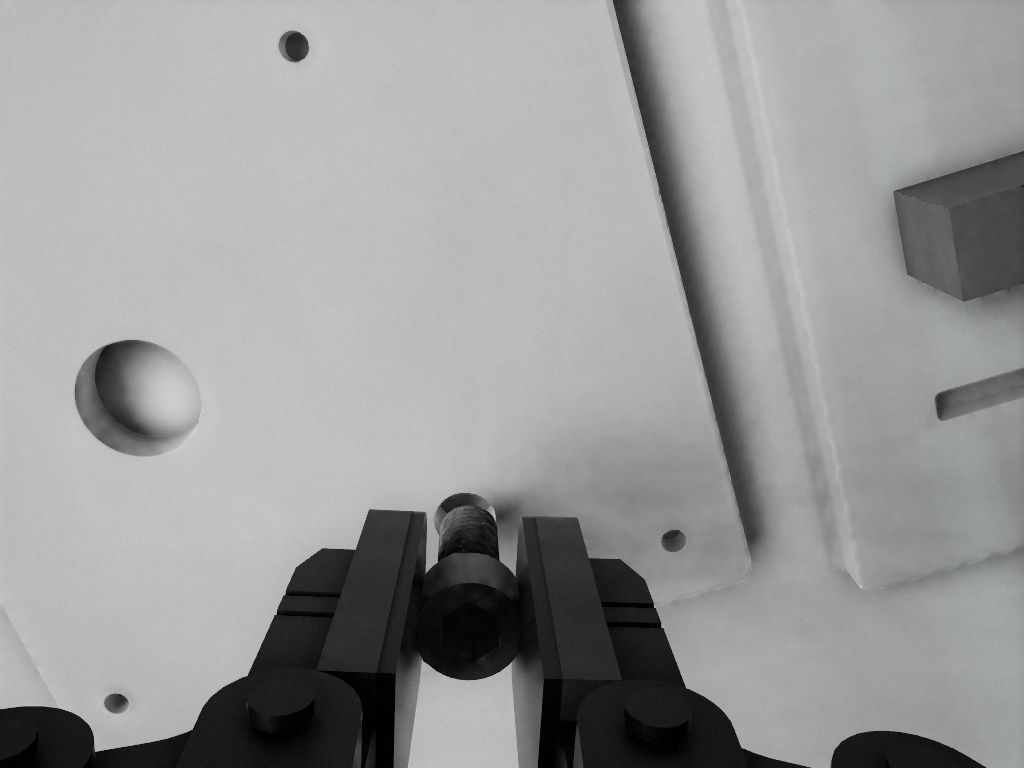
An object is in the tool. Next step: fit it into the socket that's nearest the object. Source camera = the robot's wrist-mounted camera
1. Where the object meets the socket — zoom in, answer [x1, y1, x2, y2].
[320, 440, 570, 690]
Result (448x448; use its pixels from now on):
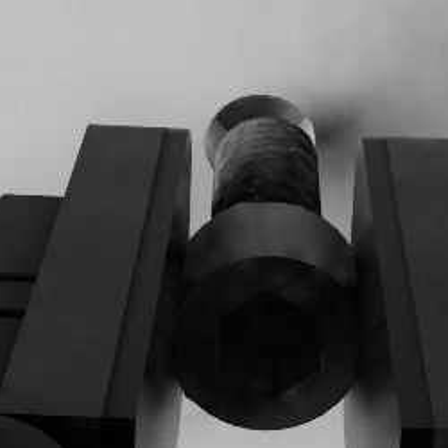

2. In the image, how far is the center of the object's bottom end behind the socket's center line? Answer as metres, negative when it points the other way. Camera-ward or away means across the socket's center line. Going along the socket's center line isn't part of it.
-0.0015

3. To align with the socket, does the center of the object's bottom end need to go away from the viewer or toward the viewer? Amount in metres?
0.0015 m away

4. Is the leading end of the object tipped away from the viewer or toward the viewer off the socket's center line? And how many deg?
2.9° away

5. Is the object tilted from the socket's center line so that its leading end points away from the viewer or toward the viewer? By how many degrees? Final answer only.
2.9° away

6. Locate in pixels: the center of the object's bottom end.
(266, 160)

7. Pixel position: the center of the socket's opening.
(260, 144)

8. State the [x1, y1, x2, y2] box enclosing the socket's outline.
[206, 95, 314, 192]

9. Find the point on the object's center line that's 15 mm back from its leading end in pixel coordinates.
(266, 248)

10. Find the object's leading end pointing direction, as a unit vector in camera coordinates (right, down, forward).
[-0.05, -0.27, 0.96]

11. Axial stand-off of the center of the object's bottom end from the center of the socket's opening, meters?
0.0059 m

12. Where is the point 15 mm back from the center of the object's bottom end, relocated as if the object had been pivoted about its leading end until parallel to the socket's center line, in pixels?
(266, 258)

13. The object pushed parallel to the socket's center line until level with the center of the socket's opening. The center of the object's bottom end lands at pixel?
(265, 127)
